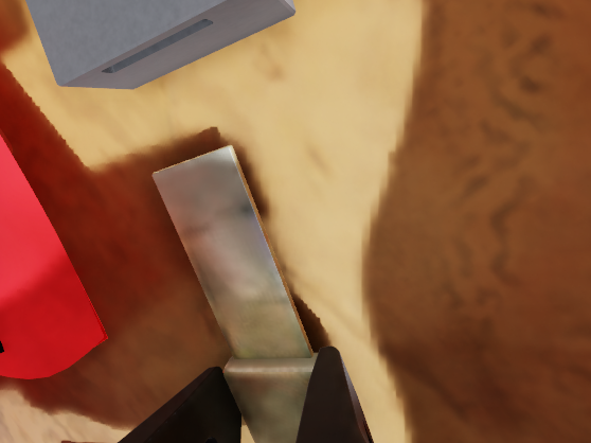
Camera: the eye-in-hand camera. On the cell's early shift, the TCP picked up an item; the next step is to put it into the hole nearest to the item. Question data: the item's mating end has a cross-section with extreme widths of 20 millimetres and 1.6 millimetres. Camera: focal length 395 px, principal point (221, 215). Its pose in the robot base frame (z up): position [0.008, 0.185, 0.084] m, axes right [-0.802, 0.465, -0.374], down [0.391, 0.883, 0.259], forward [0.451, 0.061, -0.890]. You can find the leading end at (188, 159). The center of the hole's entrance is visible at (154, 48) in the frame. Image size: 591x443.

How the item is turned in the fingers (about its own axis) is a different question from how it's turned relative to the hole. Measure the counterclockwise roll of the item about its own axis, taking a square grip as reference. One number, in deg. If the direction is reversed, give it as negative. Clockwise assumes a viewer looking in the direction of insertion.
11.8
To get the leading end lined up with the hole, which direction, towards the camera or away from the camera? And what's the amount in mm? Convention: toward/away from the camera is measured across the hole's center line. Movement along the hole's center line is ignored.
7.3 mm towards
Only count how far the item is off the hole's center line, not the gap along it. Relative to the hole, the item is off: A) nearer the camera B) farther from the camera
B
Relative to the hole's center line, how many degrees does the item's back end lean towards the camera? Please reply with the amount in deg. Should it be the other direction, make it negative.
-4.8
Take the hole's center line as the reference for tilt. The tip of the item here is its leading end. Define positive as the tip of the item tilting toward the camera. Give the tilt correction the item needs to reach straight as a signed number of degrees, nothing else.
-4.8
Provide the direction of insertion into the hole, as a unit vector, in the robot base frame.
[-0.18, -0.98, 0.00]
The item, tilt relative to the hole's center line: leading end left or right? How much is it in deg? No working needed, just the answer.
4.4 degrees left
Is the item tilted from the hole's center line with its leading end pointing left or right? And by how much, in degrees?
4.4 degrees left
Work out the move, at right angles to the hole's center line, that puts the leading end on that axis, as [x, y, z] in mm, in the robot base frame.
[-3.8, 0.7, 6.2]
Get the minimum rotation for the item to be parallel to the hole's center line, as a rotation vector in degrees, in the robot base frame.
[6, -1, -2]
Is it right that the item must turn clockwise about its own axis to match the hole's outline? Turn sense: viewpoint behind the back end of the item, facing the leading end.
Yes
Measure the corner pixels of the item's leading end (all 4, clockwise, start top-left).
(150, 174), (154, 171), (231, 143), (228, 145)
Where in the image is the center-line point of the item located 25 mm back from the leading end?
(234, 268)
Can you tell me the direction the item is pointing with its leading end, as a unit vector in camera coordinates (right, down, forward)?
[-0.37, -0.90, -0.23]
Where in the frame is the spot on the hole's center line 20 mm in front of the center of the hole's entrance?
(191, 158)
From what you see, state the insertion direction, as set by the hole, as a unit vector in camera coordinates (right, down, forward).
[-0.31, -0.94, -0.14]
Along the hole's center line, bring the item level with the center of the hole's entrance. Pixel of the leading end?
(155, 60)
